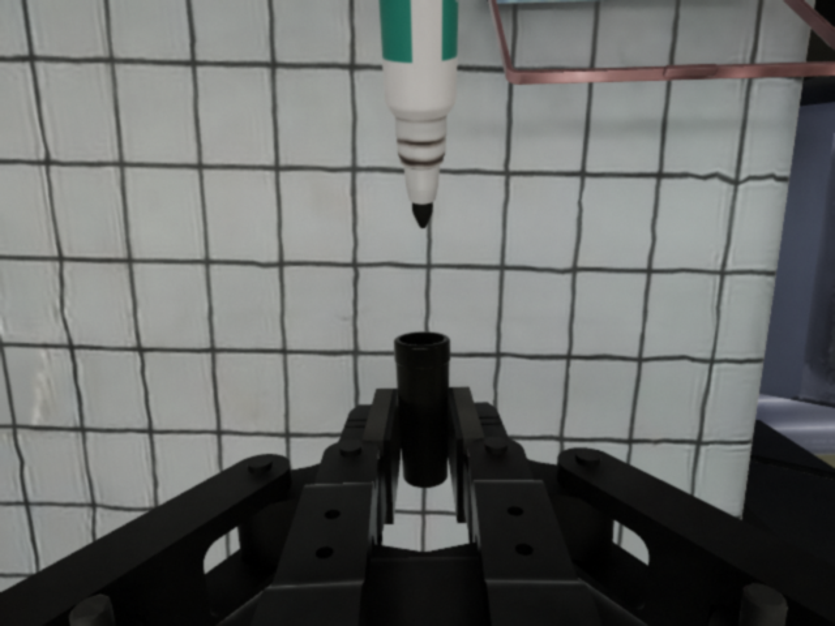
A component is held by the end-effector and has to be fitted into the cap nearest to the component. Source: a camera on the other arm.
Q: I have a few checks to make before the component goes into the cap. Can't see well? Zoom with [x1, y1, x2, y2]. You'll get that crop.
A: [280, 120, 570, 410]
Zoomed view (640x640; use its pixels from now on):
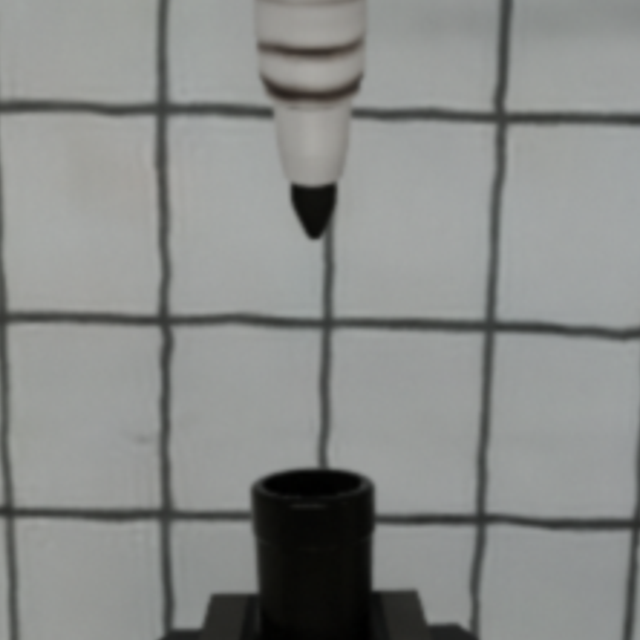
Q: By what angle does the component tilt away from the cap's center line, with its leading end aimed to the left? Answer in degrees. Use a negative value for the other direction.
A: 0
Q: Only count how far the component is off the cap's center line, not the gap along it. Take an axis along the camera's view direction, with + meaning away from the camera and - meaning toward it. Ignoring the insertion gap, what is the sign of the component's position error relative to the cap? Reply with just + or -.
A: -
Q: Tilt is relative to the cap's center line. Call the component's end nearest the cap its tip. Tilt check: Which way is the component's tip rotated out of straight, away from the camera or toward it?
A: The tip is rotated 23° away from the camera.
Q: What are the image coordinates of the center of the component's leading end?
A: (314, 237)
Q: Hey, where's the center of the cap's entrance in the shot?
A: (312, 483)
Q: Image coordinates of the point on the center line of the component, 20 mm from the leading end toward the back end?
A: (311, 70)
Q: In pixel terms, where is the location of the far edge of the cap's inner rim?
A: (312, 469)
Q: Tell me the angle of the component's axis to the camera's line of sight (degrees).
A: 63°
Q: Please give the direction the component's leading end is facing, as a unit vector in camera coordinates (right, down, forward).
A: [0.02, 0.80, 0.59]
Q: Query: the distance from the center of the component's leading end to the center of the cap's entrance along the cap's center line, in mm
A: 31.6 mm
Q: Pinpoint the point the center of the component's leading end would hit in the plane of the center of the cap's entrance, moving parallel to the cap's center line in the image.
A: (320, 493)
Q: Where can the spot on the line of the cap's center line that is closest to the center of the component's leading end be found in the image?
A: (306, 235)
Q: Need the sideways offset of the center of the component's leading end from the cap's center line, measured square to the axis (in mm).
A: 4.8 mm
